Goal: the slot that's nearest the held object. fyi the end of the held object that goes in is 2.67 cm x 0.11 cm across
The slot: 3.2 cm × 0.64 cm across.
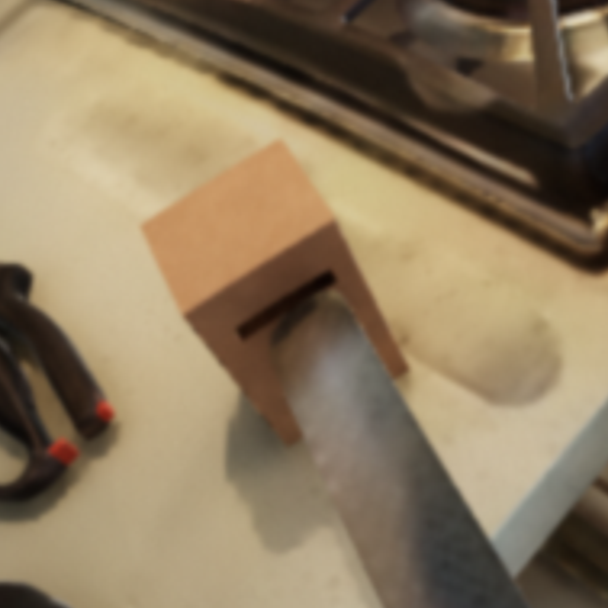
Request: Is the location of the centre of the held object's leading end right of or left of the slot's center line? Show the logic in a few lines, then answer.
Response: Leading end at (294, 308), slot at (285, 304)
Gap along the axis ≈ 1.7 mm
Pushed straight in, it lands at (292, 304)
Its miss has a component of 6.3 px right
Scale that way ≈ 3.61 px/mm
Offset = 6.3 / 3.61 = 1.7 mm
Answer: Right
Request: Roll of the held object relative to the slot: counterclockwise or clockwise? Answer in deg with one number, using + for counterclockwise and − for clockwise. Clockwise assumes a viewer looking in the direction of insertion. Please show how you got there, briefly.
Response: Across its leading end, its midline runs from (275, 325) to (315, 290)
Matched to the slot, that would run from (271, 322) to (318, 294)
So it's rolled about 13° counterclockwise
Answer: +13
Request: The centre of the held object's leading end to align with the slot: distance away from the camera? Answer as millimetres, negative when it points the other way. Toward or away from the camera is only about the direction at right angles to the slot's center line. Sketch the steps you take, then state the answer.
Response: Leading end at (294, 308), slot at (285, 304)
Gap along the axis ≈ 1.7 mm
Pushed straight in, it lands at (292, 304)
Its miss has a component of 3.7 px away from the camera
Scale that way ≈ 2.35 px/mm
Offset = 3.7 / 2.35 = 1.6 mm
Answer: -1.6
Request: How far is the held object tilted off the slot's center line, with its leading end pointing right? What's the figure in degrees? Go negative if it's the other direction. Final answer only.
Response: +2
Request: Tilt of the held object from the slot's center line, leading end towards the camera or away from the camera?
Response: Away
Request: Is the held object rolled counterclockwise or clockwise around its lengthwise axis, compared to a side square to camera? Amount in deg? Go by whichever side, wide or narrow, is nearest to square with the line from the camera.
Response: Counterclockwise, 16 degrees
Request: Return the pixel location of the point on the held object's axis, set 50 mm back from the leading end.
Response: (355, 421)
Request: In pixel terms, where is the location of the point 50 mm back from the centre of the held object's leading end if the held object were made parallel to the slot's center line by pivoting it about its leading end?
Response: (372, 436)
